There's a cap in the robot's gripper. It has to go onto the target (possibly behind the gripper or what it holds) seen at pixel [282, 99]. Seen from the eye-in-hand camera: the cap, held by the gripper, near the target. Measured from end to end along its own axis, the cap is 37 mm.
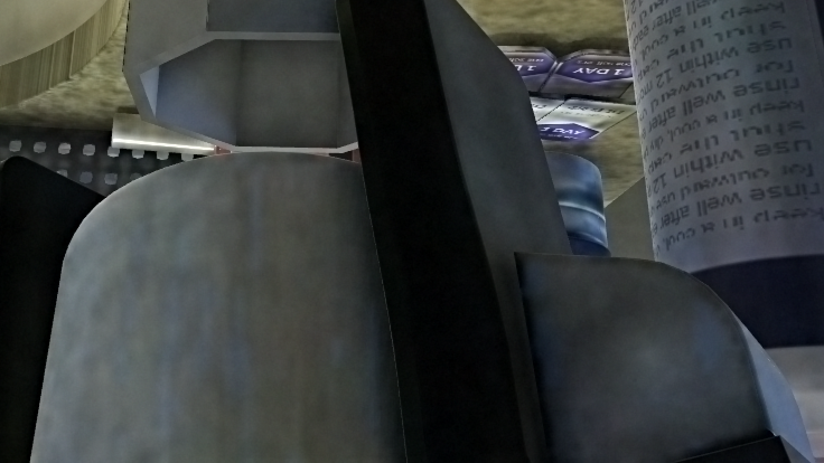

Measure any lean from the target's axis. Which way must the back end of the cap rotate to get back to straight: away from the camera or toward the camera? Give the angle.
Away from the camera, 21°

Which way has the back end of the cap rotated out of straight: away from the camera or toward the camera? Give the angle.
Toward the camera, 21°

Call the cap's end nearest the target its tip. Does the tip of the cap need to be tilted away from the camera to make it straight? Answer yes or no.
no
